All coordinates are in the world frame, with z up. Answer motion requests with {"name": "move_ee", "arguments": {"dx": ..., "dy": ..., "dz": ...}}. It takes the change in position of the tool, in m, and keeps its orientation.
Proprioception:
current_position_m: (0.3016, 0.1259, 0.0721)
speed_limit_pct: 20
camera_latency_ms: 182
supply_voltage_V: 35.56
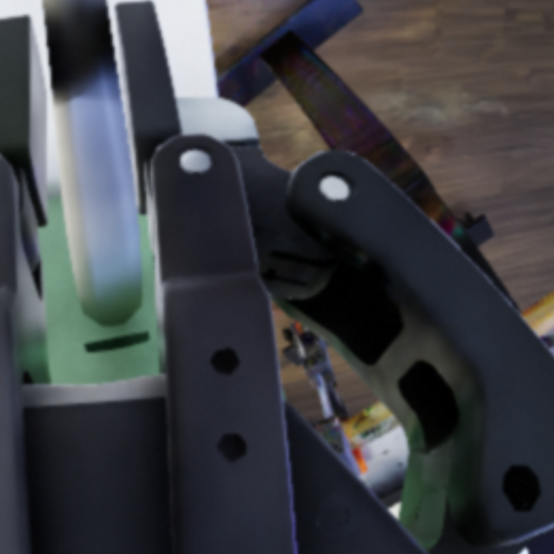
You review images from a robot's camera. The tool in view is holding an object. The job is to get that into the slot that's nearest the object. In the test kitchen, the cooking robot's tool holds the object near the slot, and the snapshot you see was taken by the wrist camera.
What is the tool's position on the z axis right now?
0.0721
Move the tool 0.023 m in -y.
{"name": "move_ee", "arguments": {"dx": 0.0000, "dy": -0.0230, "dz": 0.0000}}
